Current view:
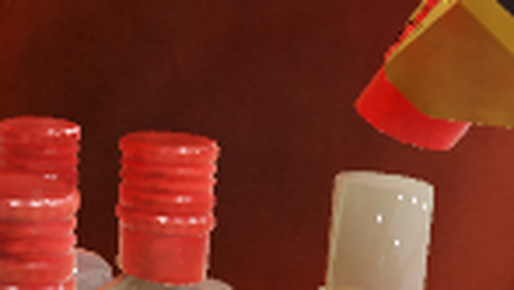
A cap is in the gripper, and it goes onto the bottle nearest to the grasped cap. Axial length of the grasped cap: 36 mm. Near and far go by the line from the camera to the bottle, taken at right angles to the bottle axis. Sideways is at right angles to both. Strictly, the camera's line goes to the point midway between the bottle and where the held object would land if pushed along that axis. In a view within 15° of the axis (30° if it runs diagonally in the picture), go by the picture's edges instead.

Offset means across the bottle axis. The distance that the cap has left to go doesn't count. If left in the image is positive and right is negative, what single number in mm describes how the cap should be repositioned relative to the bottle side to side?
+2.5 mm

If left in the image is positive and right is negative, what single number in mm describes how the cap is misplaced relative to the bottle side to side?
-2.5 mm

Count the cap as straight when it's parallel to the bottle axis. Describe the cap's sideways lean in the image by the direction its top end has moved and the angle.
Right, 24°

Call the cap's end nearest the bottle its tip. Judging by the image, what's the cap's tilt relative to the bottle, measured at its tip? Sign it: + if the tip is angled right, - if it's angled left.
-24°

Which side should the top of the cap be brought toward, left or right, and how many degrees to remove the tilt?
Left, 24°

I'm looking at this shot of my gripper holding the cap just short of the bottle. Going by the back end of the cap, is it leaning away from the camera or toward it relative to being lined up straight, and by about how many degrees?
Toward the camera, 14°

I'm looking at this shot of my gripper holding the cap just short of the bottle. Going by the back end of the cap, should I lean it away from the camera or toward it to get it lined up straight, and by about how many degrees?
Away from the camera, 14°

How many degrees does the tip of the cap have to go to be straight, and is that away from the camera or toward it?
14°, toward the camera
